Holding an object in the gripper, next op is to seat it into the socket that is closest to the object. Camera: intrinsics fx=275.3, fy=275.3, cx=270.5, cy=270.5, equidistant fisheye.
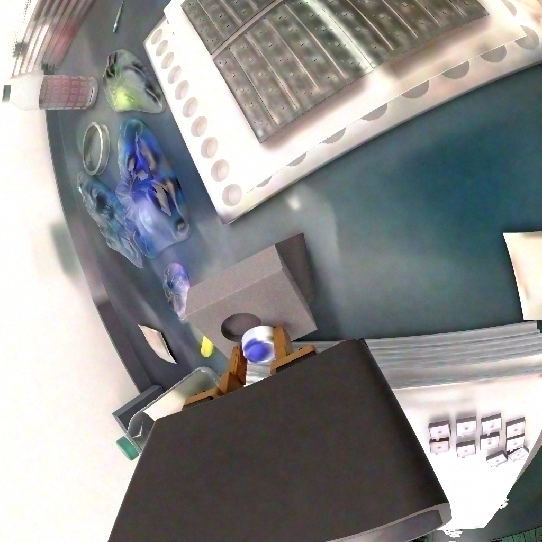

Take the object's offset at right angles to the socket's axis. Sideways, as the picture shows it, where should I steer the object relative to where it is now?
Further left
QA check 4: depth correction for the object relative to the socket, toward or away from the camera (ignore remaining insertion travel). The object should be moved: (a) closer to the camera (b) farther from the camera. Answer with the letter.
a
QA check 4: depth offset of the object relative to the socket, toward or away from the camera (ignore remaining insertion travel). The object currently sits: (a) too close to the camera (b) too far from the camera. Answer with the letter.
b
